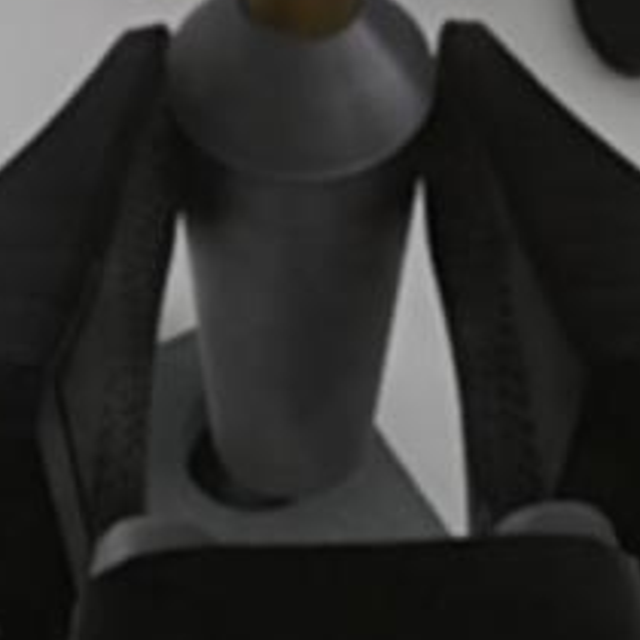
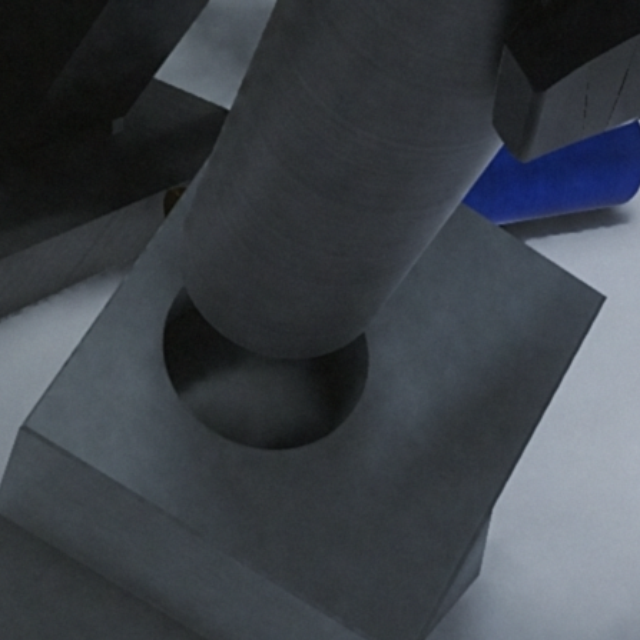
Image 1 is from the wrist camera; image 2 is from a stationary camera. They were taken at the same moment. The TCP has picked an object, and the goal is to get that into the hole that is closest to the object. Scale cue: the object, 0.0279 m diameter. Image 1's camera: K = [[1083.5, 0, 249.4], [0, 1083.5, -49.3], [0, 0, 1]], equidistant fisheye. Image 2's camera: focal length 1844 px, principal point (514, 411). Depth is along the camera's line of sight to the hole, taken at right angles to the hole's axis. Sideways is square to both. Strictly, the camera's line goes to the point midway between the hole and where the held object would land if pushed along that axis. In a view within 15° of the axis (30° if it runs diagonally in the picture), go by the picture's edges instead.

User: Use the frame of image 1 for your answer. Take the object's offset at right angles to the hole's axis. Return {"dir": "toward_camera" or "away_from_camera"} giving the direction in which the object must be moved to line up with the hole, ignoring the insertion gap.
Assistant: {"dir": "away_from_camera"}
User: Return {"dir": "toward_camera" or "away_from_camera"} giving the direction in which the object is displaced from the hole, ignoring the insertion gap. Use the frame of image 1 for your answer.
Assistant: {"dir": "toward_camera"}
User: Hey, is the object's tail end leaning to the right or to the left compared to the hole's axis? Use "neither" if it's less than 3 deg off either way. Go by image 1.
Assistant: neither
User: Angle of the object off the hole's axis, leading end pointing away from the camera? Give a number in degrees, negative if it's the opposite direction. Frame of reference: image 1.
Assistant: -1
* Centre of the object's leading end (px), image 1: (292, 427)
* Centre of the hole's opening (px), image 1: (256, 441)
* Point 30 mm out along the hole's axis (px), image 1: (252, 379)
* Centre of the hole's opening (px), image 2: (267, 350)
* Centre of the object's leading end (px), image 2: (282, 263)
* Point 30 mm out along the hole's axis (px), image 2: (321, 266)
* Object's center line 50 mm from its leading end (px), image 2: (384, 85)
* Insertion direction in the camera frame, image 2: [-0.34, 0.32, 0.89]
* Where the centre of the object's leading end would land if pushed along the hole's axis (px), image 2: (259, 302)
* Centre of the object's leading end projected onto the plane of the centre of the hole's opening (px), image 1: (291, 453)
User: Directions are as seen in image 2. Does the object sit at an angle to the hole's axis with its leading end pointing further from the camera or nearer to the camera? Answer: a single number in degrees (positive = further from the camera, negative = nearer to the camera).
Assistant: 1
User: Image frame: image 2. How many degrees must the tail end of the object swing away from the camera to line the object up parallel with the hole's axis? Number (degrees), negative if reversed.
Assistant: 1
